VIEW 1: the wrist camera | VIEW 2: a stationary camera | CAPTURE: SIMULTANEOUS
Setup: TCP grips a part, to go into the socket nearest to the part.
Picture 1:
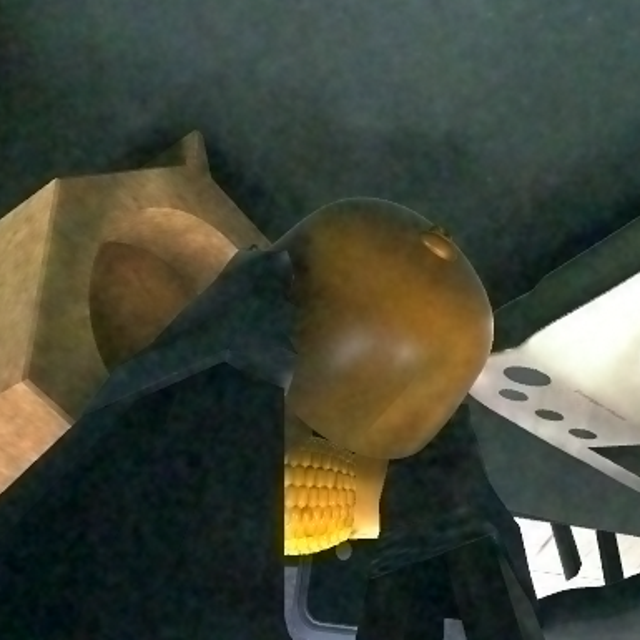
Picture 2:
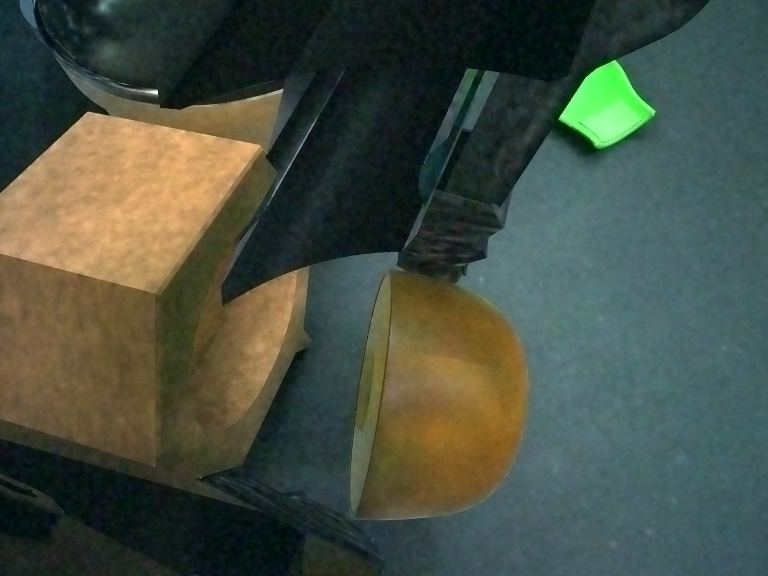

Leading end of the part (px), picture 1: [337, 351]
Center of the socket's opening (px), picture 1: [195, 314]
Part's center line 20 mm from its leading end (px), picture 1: [407, 280]
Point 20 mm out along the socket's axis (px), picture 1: [261, 278]
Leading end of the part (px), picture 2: [362, 387]
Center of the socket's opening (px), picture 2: [251, 323]
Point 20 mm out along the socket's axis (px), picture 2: [334, 345]
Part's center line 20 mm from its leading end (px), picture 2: [466, 403]
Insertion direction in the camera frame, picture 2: [-0.95, -0.23, 0.19]
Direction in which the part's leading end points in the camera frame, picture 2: [-0.98, -0.16, -0.10]
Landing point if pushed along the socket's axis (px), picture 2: [207, 345]
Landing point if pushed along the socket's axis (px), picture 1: [219, 405]

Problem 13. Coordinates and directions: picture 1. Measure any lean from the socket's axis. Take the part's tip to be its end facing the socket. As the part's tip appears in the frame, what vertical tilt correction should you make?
Tip tilted up

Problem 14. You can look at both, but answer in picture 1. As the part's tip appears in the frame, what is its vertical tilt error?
Tip tilted down

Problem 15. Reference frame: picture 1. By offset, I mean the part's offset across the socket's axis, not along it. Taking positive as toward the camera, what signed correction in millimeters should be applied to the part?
-3.6 mm

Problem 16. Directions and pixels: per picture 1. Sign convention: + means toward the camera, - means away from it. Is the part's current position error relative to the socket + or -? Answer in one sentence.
The error is +.

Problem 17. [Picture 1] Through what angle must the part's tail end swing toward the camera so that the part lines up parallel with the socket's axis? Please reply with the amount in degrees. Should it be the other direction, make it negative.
3.2

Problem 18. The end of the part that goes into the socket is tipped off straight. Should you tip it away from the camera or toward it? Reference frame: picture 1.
away

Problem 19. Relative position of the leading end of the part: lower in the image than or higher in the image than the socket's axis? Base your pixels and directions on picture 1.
Lower

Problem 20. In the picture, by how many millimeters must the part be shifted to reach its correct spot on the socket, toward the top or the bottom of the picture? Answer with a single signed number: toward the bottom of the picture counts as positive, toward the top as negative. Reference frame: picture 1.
-18.8 mm
